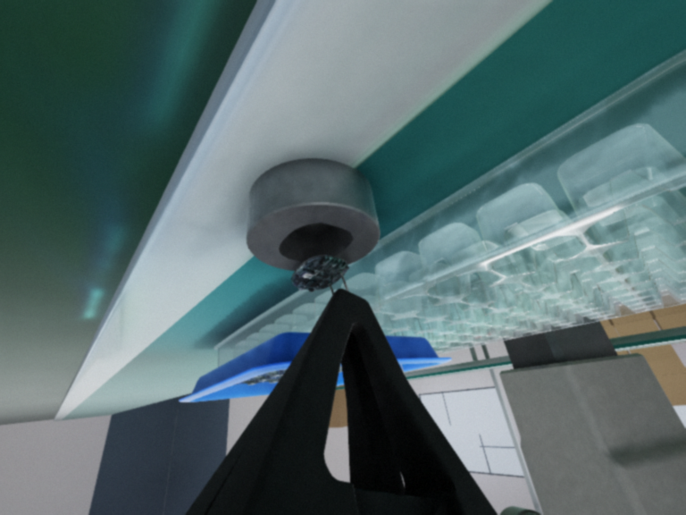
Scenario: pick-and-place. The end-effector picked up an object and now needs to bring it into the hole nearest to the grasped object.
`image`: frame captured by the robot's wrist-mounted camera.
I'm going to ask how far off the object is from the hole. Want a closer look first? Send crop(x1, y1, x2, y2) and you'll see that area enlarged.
crop(230, 180, 370, 320)
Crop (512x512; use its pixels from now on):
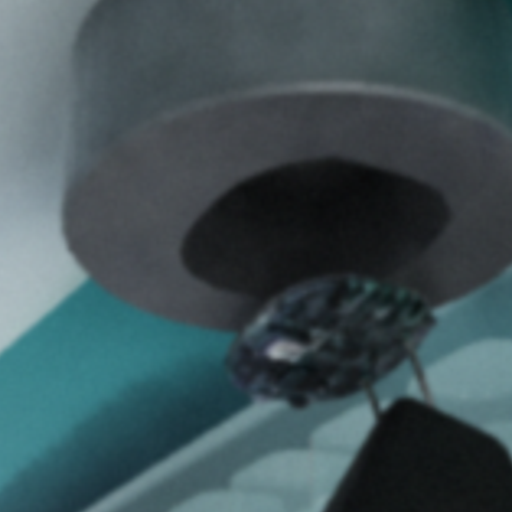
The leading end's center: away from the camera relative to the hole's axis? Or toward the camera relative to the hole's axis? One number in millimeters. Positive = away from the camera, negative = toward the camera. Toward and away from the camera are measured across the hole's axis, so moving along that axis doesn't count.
19.7
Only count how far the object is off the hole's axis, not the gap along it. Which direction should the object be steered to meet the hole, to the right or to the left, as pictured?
It should be steered to the left.
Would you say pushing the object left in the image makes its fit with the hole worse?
No
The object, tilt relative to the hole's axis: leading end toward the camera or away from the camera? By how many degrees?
away, 8.4°
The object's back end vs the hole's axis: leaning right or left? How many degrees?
right, 4.9°
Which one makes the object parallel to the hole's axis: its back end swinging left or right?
left
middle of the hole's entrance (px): [313, 238]
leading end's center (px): [328, 339]
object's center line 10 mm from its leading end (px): [342, 418]
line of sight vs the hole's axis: 60.4°
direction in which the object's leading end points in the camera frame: [-0.20, -0.80, 0.56]
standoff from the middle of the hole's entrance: 2.0 mm
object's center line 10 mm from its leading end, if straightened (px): [335, 424]
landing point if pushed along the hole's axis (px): [327, 323]
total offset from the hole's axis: 19.7 mm
